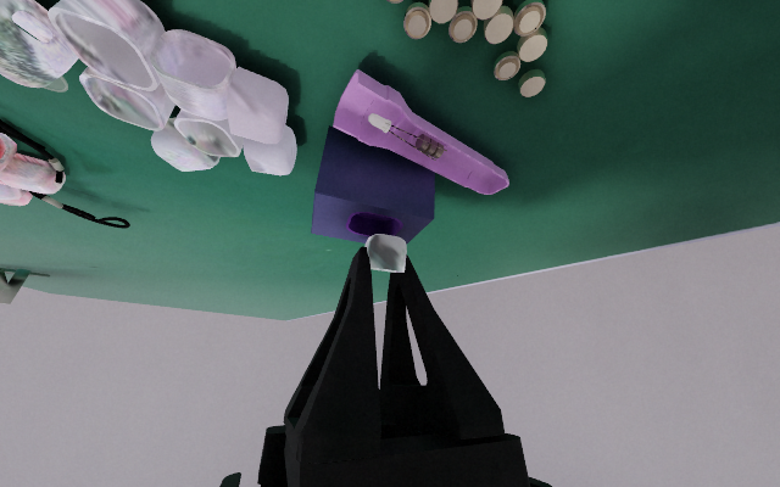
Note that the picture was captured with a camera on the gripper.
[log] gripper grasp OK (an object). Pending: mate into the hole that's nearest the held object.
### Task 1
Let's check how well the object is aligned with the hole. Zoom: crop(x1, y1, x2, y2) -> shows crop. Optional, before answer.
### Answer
crop(310, 170, 440, 300)
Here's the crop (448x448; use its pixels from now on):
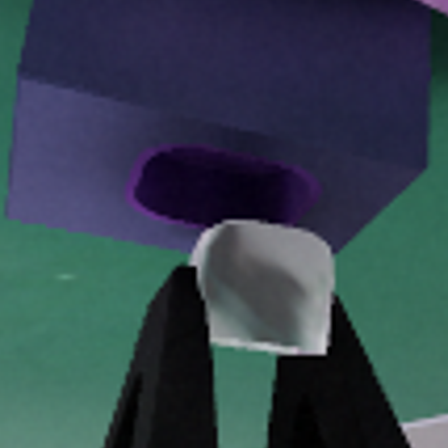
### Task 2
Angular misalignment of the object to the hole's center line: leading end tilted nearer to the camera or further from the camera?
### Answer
nearer
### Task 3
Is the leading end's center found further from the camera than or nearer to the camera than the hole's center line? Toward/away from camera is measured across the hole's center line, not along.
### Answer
further
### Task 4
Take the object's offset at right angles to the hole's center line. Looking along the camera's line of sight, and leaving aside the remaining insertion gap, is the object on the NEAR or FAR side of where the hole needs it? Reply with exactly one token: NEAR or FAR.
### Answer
FAR
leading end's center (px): (265, 232)
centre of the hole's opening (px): (220, 194)
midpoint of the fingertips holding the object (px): (244, 292)
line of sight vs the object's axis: 80 degrees
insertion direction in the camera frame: [0.07, -0.92, 0.38]
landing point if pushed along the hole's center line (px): (266, 217)
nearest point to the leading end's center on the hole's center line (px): (218, 209)
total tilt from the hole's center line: 14 degrees
